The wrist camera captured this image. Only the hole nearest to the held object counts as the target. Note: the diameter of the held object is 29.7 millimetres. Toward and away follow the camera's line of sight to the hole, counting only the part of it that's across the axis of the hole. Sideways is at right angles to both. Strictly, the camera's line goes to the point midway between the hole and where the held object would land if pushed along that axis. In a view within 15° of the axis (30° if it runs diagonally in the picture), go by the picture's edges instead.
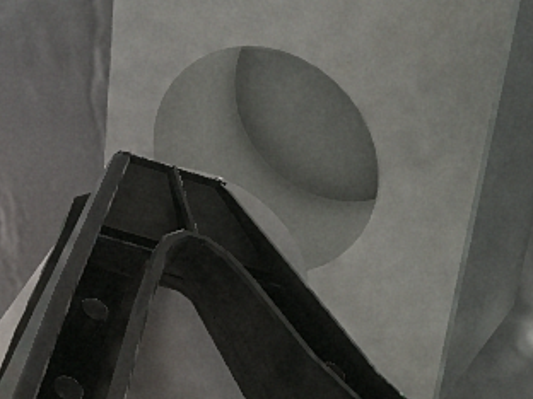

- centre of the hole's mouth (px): (260, 163)
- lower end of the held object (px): (190, 267)
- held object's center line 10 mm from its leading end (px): (163, 312)
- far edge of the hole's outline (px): (187, 228)
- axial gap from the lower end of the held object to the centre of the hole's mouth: 26 mm
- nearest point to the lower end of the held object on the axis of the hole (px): (167, 242)
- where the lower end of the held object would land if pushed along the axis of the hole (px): (281, 185)

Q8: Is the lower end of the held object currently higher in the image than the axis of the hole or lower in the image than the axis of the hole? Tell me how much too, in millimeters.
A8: 4 mm lower

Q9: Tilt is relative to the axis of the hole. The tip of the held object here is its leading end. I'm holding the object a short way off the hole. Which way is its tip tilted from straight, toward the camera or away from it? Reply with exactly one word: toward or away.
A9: away

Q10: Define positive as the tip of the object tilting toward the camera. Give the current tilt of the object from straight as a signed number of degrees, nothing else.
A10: -2

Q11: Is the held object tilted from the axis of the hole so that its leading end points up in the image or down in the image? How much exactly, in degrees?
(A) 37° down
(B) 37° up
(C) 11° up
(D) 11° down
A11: C

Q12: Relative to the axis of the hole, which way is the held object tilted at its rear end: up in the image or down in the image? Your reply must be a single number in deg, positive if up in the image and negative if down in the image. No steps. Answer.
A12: -11
